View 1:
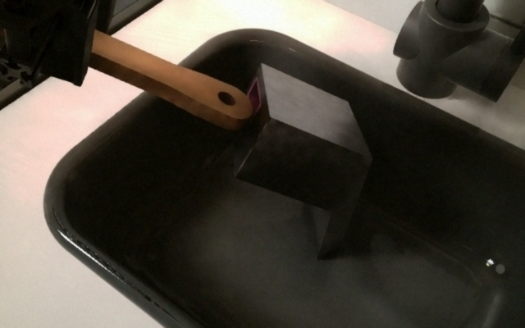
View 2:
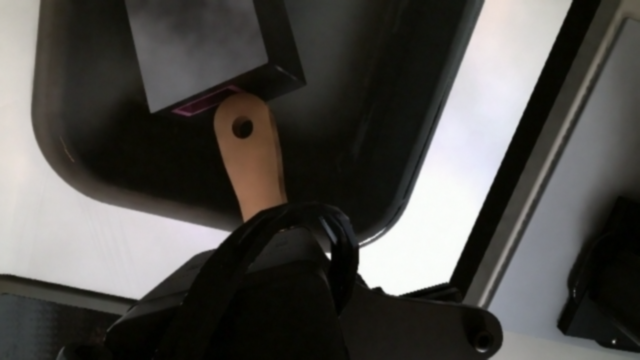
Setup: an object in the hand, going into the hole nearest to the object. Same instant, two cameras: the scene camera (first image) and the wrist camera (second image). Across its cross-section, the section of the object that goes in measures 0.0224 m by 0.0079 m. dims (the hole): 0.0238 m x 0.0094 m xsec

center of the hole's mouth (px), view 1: (253, 99)
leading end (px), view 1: (249, 115)
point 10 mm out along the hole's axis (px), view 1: (235, 91)
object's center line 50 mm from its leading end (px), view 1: (146, 71)
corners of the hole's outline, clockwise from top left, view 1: (256, 79), (260, 103), (250, 119), (248, 94)
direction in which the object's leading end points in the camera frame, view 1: [0.88, 0.34, 0.34]
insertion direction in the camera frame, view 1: [0.89, 0.33, 0.33]
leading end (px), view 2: (238, 96)
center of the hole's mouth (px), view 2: (209, 101)
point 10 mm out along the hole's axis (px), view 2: (215, 125)
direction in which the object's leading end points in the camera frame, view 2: [-0.26, -0.96, 0.13]
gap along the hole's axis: 1 mm
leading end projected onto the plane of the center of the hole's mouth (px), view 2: (237, 93)
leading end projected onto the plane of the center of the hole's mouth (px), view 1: (251, 116)

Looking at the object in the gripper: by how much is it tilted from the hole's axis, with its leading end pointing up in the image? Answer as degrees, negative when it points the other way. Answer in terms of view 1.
-1.0

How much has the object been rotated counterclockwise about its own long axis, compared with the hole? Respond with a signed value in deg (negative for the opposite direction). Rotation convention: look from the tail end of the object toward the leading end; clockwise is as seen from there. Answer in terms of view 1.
-9.9

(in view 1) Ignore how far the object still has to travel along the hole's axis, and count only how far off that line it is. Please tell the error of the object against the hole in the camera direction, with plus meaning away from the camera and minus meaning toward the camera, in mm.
-8 mm

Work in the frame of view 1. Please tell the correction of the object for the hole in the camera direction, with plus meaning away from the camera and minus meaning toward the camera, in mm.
+8 mm

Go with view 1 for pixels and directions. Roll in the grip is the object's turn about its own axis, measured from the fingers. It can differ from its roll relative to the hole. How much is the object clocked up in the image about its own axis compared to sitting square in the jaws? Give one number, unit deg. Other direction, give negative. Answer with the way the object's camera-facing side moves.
12.8

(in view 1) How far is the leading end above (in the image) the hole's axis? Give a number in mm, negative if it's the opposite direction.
-8

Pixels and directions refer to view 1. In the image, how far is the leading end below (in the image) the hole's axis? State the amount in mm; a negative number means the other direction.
8
